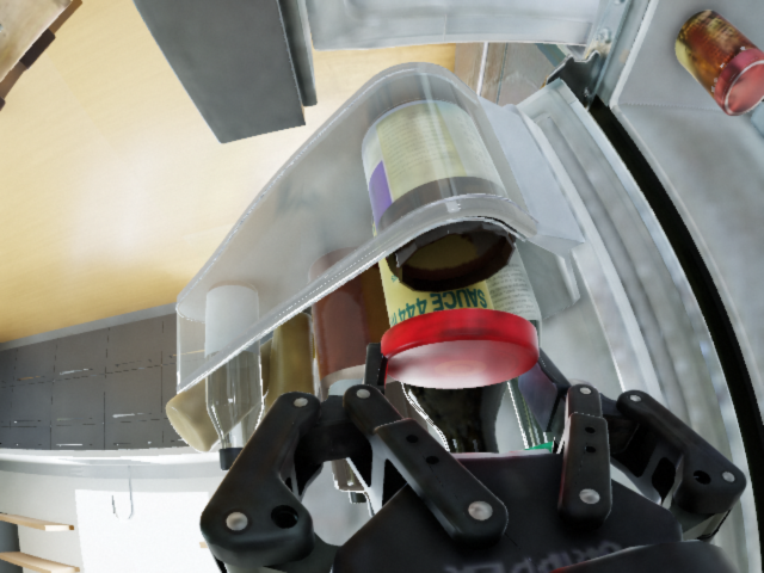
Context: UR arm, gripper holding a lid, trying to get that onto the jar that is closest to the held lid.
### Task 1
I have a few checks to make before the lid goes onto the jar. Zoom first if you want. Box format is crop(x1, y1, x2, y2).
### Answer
crop(270, 100, 630, 460)
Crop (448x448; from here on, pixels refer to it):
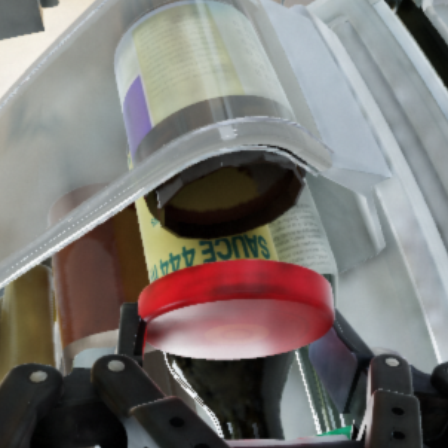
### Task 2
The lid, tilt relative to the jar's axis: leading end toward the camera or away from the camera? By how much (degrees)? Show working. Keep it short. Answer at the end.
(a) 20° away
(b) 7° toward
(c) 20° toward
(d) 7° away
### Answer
If it were straight, the lid would be seen about 75° from end-on
It's seen about 68° from end-on
Its tail end leans 75 - 68 = 7° toward the camera, so its leading end points away from the camera
Answer: d
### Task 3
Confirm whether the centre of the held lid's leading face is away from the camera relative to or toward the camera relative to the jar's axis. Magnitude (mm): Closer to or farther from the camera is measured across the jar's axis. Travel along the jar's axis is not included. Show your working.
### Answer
Leading end at (235, 302), jar at (233, 206)
Gap along the axis ≈ 38.9 mm
Pushed straight on, it lands at (208, 201)
Its miss has a component of 11.9 px toward the camera
Scale that way ≈ 1.24 px/mm
Offset = 11.9 / 1.24 = 9.6 mm
Answer: toward, 9.6 mm
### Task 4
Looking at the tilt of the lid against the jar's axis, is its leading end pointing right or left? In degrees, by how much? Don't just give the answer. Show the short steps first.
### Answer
Leading end at (235, 302)
10 mm back along its center line: (236, 331)
If it were straight, that would be at (242, 331)
The difference has a component of 5.6 px left
At about 3.1 px/mm, that's 5.6 / 3.1 = 1.8 mm
Its tail end leans asin(1.8 / 10) = 10° that way, so its leading end points right
Answer: right, 10°
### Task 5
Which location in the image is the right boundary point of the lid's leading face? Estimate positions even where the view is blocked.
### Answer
(331, 292)
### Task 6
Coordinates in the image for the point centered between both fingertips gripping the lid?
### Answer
(225, 324)
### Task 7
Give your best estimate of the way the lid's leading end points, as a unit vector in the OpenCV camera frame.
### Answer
[0.03, -0.86, 0.50]
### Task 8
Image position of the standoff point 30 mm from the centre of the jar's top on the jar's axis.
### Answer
(254, 279)
